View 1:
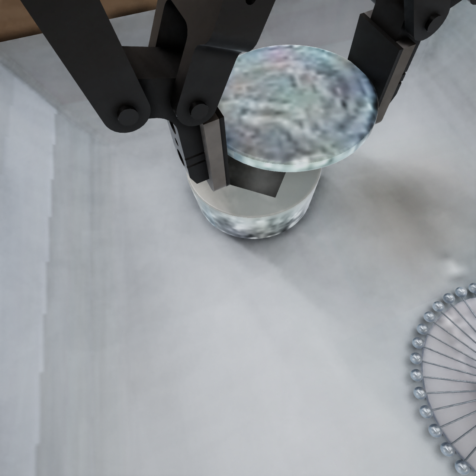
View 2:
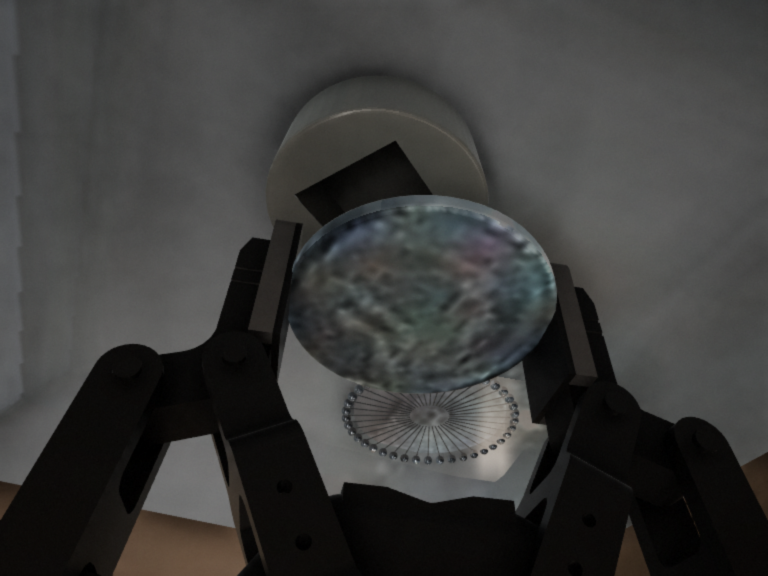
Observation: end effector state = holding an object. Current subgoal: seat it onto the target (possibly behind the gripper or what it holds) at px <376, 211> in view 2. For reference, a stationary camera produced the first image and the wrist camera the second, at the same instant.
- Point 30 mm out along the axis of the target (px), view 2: (370, 289)
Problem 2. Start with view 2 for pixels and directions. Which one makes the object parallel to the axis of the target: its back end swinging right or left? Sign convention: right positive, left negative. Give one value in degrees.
-0.9
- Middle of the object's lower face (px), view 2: (419, 302)
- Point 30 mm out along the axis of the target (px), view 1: (251, 105)
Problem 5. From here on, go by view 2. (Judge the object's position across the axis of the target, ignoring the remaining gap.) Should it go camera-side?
Yes.
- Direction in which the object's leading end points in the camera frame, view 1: [0.06, 0.50, 0.87]
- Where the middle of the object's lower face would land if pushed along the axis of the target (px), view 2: (418, 231)
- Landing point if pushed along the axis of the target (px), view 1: (283, 156)
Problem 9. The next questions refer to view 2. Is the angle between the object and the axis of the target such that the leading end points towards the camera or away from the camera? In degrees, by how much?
1.0 deg away
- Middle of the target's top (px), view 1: (253, 160)
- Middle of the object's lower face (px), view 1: (286, 107)
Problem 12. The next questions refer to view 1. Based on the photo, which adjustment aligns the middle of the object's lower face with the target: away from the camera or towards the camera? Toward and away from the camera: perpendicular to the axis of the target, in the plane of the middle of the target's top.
Towards
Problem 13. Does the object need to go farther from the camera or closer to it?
Closer to the camera, by 2.4 mm.
